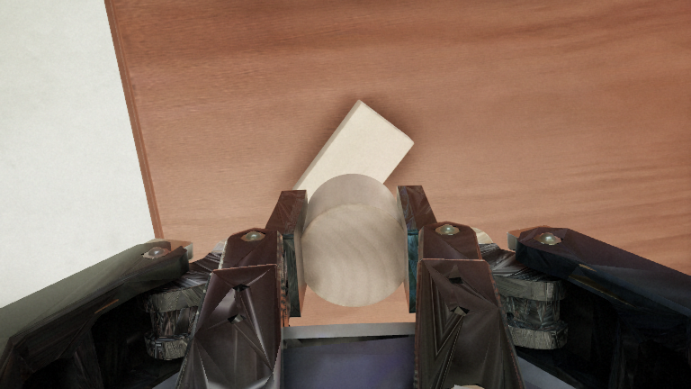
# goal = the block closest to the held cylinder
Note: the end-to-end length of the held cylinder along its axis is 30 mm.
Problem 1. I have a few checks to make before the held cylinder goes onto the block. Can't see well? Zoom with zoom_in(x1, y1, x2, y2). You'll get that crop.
zoom_in(110, 20, 440, 350)
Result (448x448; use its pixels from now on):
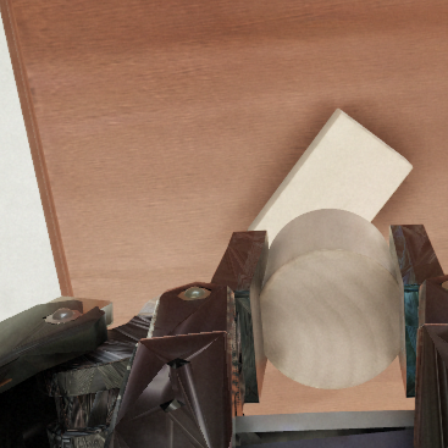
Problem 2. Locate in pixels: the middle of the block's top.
x=320, y=216
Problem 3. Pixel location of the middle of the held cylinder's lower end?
x=329, y=268
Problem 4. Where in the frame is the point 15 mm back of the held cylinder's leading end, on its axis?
x=329, y=293
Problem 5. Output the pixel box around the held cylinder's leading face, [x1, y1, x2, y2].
[265, 208, 392, 326]
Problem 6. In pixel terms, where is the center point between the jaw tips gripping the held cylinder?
x=330, y=270
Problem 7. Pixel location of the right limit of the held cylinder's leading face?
x=391, y=255
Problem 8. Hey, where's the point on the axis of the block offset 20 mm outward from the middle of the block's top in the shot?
x=325, y=235
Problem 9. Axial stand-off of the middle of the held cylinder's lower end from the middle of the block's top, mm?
64.8 mm
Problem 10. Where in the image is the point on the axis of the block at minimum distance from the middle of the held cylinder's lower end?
x=339, y=293
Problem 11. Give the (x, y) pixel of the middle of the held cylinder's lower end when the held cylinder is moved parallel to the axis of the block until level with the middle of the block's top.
x=313, y=197
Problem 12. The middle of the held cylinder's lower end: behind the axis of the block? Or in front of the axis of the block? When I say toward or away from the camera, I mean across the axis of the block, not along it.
in front
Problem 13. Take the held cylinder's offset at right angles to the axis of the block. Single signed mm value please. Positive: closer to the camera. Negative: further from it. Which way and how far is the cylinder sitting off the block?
6.4
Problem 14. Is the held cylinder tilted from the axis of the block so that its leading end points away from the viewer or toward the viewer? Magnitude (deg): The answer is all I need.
1° away
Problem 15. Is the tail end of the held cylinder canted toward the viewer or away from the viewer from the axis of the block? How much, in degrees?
1° toward
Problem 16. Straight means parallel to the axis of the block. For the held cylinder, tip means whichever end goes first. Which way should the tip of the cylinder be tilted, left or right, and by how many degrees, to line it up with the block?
Left, 4 degrees
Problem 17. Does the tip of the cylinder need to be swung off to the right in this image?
No.
